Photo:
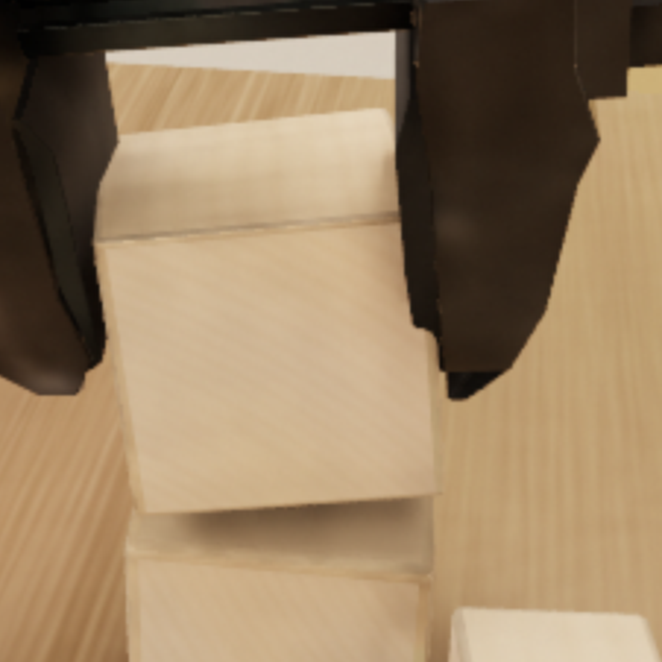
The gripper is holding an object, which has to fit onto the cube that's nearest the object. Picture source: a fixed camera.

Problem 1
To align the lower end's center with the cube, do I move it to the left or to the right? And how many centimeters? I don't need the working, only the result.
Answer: 0.09 cm right
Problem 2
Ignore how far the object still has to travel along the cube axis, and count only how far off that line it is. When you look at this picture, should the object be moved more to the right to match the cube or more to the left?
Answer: right
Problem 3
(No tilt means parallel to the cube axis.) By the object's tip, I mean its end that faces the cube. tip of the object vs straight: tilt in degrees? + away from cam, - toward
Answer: -3°
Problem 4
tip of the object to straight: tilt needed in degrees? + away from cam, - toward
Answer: +3°
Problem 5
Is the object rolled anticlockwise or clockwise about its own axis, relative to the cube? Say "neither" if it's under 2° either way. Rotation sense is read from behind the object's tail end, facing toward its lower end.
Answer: Anticlockwise
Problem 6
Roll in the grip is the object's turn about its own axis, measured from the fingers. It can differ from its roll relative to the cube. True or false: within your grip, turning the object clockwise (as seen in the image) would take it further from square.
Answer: False
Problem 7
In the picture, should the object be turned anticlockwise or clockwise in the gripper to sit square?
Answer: clockwise
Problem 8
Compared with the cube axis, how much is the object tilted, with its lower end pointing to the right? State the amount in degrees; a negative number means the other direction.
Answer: +6
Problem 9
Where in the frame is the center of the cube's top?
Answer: (284,473)
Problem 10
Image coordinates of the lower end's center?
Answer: (276,430)
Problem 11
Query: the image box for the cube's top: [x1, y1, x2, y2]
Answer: [118, 389, 437, 574]
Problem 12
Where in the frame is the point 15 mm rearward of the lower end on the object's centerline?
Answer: (265,304)
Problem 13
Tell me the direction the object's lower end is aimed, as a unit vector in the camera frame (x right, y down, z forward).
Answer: [0.13, 0.91, 0.40]
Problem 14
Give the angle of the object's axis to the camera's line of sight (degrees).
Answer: 59
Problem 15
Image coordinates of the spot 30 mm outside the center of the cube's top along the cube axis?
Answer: (290,225)
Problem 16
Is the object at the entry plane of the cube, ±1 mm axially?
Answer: No
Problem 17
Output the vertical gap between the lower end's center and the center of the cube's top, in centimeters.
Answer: 0.54
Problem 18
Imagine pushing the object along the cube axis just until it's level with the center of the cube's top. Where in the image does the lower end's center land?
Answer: (276,472)
